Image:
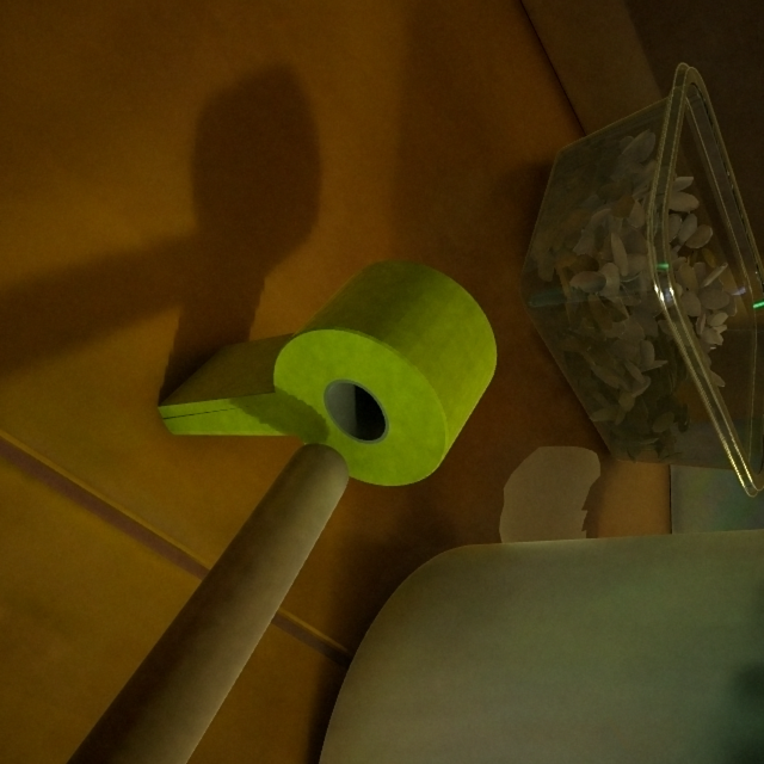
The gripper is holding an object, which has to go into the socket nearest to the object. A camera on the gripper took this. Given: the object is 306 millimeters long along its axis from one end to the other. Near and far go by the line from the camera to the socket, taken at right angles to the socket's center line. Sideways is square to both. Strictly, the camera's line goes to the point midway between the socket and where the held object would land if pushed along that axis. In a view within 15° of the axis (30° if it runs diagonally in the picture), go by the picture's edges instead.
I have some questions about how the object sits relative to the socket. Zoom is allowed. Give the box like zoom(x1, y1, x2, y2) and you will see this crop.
zoom(140, 250, 460, 570)
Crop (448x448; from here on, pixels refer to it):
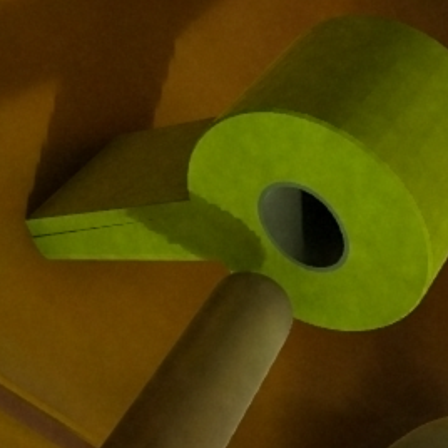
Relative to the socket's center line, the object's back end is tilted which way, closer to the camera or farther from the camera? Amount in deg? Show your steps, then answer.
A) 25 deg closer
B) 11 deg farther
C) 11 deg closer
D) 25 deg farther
If it were straight, the object would be seen about 53° from end-on
It's seen about 42° from end-on
Its back end leans 53 - 42 = 11° closer to the camera, so its leading end points farther from the camera
Answer: C
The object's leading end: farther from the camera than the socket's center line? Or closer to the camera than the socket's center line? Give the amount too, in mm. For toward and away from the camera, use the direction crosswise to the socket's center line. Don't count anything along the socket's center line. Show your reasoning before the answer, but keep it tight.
Leading end at (259, 298), socket at (303, 227)
Gap along the axis ≈ 6.8 mm
Pushed straight in, it lands at (283, 267)
Its miss has a component of 43.6 px farther from the camera
Scale that way ≈ 4.66 px/mm
Offset = 43.6 / 4.66 = 9.4 mm
Answer: farther, 9.4 mm
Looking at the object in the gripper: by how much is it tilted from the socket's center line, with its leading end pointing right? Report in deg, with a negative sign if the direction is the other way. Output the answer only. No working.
-4
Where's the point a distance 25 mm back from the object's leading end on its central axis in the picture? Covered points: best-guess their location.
(184, 418)
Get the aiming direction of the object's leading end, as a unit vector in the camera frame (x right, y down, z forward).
[0.30, -0.49, 0.82]
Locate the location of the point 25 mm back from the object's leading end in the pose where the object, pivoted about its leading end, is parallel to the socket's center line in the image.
(158, 429)
